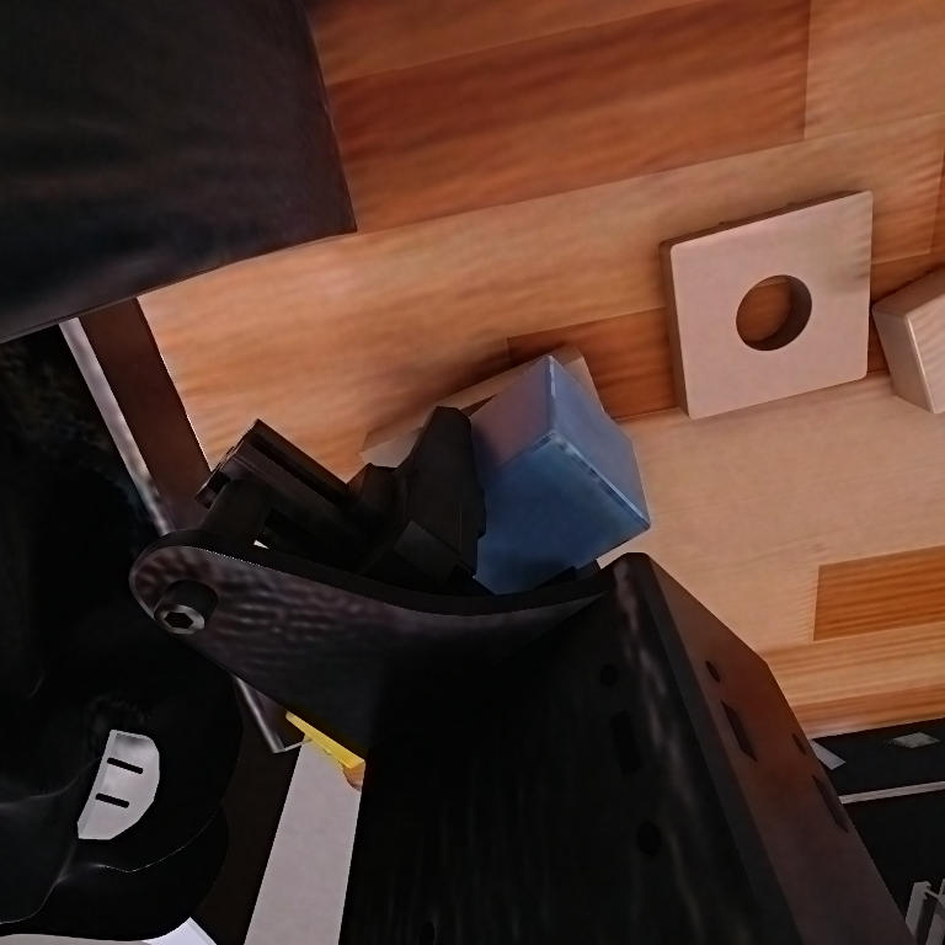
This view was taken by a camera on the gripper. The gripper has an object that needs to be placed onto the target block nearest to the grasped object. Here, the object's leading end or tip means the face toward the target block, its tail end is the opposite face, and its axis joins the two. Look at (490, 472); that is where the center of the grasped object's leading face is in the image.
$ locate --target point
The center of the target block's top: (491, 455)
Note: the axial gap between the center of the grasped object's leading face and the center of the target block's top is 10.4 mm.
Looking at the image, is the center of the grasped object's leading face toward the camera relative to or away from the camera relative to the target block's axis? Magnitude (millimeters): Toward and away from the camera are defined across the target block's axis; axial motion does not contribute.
toward, 0.4 mm

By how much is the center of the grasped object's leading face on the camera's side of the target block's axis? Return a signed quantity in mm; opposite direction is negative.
0.4

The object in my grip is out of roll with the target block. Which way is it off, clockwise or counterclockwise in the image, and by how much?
Counterclockwise, by 21°.

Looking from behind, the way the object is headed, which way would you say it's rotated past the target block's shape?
Counterclockwise.

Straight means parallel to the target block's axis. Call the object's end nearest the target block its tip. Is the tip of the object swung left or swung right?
It's swung right.

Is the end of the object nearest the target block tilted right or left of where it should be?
right

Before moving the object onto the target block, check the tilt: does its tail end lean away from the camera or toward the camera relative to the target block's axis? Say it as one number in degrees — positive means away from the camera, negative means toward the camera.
11

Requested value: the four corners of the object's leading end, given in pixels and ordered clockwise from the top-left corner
(364, 500), (548, 350), (634, 440), (447, 562)

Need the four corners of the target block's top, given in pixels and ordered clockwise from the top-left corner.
(357, 451), (585, 355), (622, 459), (410, 542)

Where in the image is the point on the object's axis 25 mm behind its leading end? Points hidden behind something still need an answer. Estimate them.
(483, 547)

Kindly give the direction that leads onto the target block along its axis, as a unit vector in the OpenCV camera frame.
[-0.02, -0.44, 0.90]

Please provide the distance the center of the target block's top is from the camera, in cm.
14.7 cm

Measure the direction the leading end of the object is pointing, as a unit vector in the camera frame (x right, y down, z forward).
[0.09, -0.61, 0.79]

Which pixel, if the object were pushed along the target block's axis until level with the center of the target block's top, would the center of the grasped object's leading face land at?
(488, 454)
